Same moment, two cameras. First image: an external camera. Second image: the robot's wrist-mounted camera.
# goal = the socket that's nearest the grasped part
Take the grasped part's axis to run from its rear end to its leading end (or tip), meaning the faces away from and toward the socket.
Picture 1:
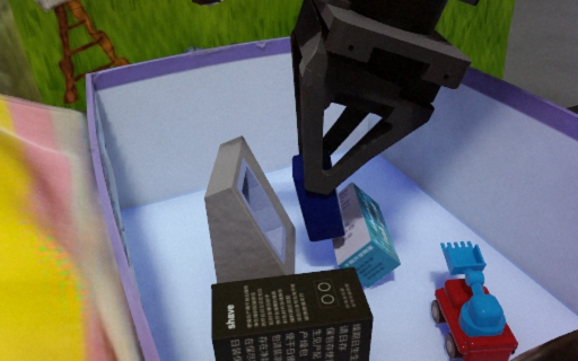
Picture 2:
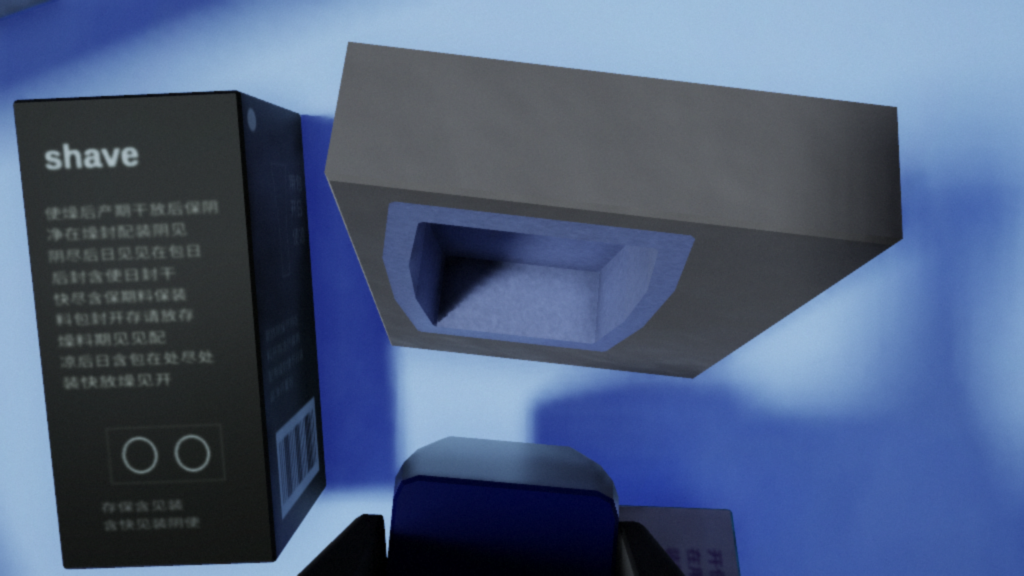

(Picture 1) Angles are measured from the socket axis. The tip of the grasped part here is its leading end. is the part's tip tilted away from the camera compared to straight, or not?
no
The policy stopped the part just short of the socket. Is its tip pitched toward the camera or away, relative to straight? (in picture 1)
Its tip is pitched toward the camera.
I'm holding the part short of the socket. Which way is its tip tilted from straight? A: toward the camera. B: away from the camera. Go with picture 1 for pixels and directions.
A
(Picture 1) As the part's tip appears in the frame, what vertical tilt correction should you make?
Tip tilted down
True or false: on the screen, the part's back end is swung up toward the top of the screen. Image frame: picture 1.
False
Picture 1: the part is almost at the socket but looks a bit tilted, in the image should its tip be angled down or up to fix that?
its tip should be angled down.
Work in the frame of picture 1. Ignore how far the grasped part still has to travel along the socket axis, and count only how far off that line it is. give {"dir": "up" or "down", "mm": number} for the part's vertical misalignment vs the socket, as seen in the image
{"dir": "down", "mm": 2}
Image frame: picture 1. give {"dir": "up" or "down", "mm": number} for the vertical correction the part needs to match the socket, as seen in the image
{"dir": "up", "mm": 2}
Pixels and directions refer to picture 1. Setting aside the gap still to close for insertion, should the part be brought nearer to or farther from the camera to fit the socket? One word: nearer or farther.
nearer
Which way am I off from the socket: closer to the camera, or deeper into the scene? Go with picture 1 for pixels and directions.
Deeper into the scene.
